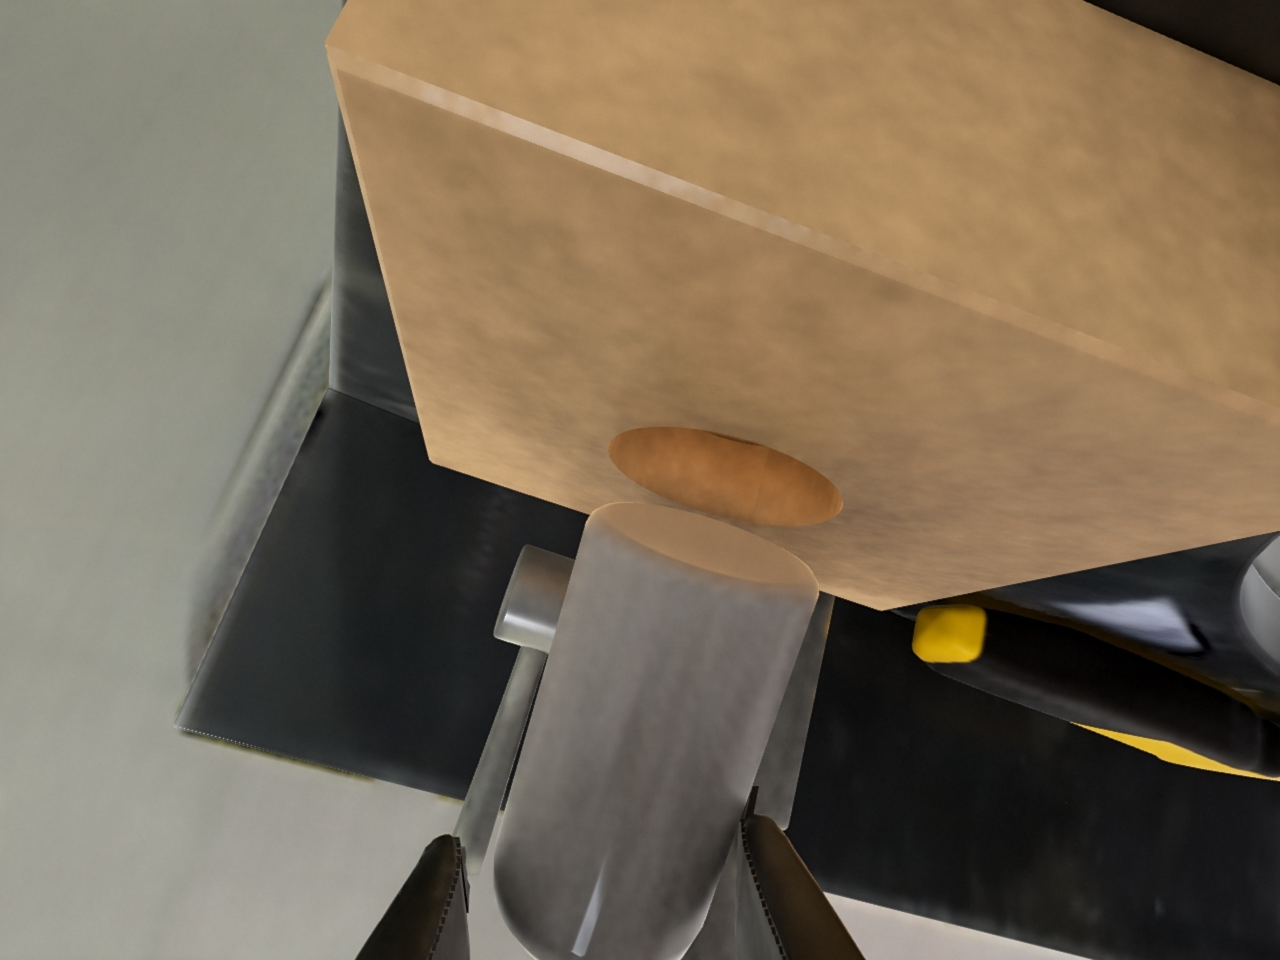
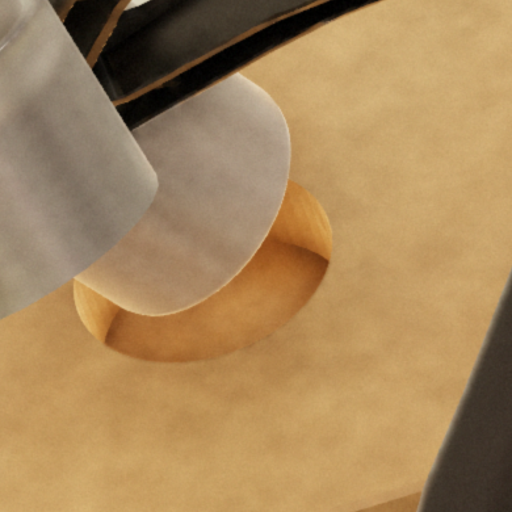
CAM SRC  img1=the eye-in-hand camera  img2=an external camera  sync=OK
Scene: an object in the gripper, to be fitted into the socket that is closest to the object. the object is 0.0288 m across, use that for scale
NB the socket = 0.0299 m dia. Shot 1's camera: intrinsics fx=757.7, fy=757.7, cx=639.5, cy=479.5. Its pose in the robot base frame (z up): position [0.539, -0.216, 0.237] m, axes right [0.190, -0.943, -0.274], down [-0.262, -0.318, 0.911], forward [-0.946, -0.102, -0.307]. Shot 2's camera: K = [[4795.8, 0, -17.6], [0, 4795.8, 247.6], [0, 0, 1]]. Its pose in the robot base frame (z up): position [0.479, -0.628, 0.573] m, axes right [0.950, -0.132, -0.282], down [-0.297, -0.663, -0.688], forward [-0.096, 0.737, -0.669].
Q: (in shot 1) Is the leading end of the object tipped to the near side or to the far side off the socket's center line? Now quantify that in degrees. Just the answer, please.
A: 29 deg to the near side

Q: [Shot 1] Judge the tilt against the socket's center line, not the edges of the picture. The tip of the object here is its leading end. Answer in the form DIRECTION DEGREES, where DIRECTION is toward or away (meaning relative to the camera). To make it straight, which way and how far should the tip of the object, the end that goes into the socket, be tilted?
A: away 29

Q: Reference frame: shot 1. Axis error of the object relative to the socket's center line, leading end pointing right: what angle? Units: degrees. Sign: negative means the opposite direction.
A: 3

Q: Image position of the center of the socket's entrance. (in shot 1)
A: [722, 481]

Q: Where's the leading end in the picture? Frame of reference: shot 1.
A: [706, 539]

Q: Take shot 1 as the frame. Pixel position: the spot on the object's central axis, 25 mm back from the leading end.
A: [648, 723]

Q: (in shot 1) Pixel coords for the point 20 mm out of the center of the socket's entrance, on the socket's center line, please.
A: [681, 636]

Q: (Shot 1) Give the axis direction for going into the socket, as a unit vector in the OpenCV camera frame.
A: [0.27, -0.91, 0.31]

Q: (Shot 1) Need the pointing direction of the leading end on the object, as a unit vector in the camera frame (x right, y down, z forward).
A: [0.28, -0.94, -0.19]

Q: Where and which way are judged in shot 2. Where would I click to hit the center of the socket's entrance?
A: [202, 263]

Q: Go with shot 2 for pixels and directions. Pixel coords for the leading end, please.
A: [200, 203]

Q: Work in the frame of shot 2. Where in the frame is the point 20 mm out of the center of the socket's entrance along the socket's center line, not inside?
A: [156, 138]

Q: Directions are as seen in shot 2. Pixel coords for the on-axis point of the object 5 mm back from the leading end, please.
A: [170, 184]

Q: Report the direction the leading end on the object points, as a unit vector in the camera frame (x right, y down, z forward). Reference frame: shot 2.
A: [0.69, 0.42, 0.58]

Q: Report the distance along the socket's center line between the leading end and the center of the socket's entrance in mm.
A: 8 mm

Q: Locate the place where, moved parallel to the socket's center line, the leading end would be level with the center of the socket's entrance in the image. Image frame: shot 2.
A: [218, 255]

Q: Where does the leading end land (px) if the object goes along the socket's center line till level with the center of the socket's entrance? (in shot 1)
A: [723, 475]

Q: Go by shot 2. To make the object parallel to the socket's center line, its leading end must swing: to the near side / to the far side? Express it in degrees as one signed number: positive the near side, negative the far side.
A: 2

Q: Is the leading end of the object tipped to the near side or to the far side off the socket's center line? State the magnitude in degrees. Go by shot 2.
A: 2 deg to the far side
